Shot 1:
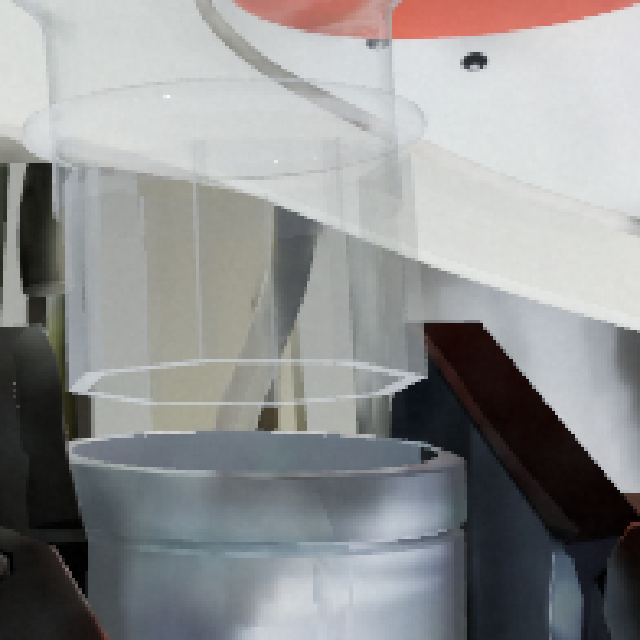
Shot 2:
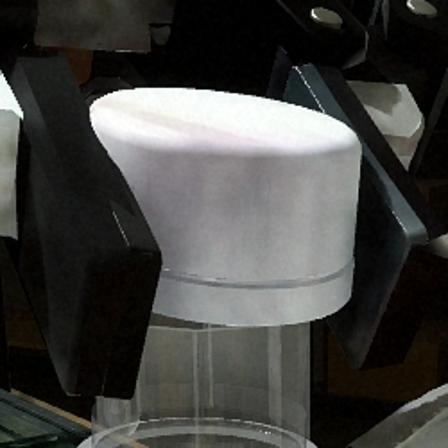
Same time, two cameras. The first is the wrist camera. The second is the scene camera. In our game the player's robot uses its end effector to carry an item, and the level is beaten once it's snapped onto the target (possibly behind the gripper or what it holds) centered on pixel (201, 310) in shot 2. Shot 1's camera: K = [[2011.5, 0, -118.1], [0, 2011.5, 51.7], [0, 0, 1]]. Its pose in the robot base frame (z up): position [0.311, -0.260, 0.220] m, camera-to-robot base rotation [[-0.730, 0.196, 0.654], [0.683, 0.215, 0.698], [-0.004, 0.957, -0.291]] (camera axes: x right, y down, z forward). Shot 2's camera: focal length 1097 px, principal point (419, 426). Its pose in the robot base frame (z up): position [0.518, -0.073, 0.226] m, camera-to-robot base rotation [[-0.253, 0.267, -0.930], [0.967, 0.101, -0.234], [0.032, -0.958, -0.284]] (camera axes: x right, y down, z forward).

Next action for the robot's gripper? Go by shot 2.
Swing the item's back end 5° left and 11° farther from the camera, pivoting on its leading end. Shift the item 2.3 mm left and 2.8 mm farther from the camera. Then push it straight on.
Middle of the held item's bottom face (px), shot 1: (251, 450)
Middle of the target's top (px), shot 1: (240, 384)
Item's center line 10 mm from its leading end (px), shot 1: (253, 586)
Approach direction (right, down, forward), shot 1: [0.00, -0.96, 0.29]
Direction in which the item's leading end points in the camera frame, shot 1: [0.00, -1.00, 0.09]
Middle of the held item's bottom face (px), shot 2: (220, 278)
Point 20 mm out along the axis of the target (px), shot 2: (197, 144)
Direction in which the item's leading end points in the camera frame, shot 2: [-0.15, 0.89, 0.44]
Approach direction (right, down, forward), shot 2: [-0.03, 0.96, 0.28]
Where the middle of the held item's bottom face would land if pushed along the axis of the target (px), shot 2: (220, 314)
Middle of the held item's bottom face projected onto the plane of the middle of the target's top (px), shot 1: (248, 390)
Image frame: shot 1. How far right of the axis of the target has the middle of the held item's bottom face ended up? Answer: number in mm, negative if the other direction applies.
0.5
